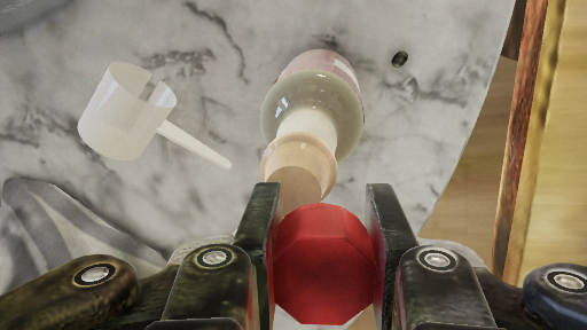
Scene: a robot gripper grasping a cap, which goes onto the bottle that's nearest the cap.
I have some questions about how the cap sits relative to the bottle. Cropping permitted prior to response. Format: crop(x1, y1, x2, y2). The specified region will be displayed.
crop(190, 90, 400, 300)
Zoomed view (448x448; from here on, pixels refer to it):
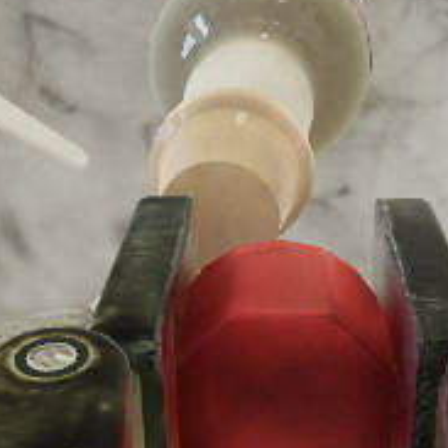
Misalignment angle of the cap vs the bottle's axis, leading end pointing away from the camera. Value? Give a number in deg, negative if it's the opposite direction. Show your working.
Leading end at (279, 332)
10 mm back along its center line: (280, 384)
If it were straight, that would be at (275, 380)
The difference has a component of 3.2 px farther from the camera
At about 8.19 px/mm, that's 3.2 / 8.19 = 0.4 mm
Its rear end leans asin(0.4 / 10) = 2° that way, so its leading end points closer to the camera
=> -2
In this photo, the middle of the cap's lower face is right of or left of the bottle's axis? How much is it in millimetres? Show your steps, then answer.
Leading end at (279, 332), bottle at (218, 219)
Gap along the axis ≈ 27.7 mm
Pushed straight on, it lands at (287, 233)
Its miss has a component of 70.8 px right
Scale that way ≈ 7.08 px/mm
Offset = 70.8 / 7.08 = 10.0 mm
=> Right, 10.0 mm
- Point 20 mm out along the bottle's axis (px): (201, 283)
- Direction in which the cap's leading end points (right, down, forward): [0.04, -0.38, 0.92]
